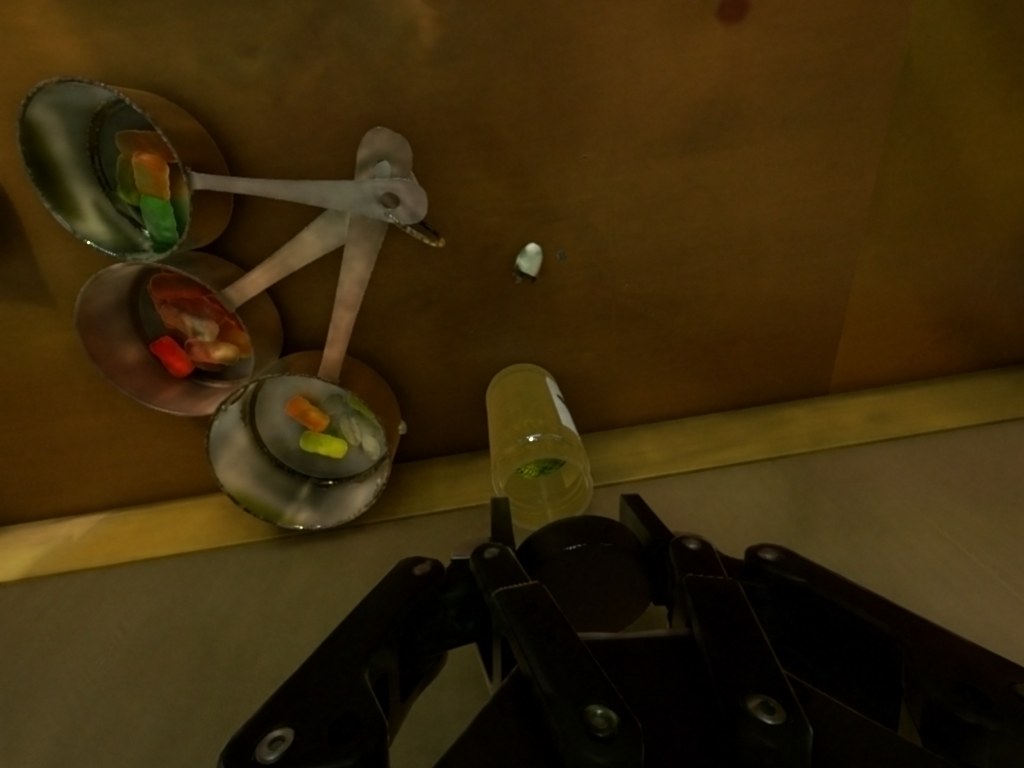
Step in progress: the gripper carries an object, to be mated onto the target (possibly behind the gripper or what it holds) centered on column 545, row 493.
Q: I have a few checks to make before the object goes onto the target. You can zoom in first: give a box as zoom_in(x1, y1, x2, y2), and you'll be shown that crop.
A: zoom_in(420, 360, 710, 650)
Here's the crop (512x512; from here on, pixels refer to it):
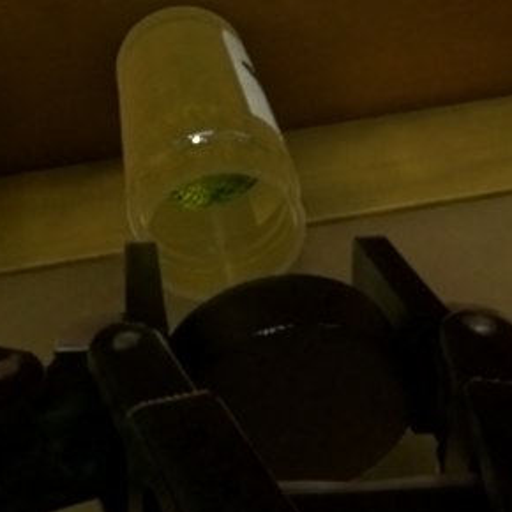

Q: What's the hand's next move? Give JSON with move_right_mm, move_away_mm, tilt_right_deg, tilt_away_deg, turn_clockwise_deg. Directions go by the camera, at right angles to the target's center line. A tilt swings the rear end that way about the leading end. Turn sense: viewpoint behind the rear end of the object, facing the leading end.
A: {"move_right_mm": -4.3, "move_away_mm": -2.7, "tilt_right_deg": 0, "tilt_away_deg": 0, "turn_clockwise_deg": 0}

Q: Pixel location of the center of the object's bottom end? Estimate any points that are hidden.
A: (276, 364)

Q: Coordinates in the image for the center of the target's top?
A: (221, 236)

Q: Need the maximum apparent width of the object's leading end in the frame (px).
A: 238 px

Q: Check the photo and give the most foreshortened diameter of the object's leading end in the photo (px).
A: 166 px

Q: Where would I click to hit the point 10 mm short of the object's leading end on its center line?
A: (289, 411)

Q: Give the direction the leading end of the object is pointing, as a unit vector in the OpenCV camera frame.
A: [-0.09, -0.43, 0.90]

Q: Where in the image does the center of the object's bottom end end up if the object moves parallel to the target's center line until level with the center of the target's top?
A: (242, 240)
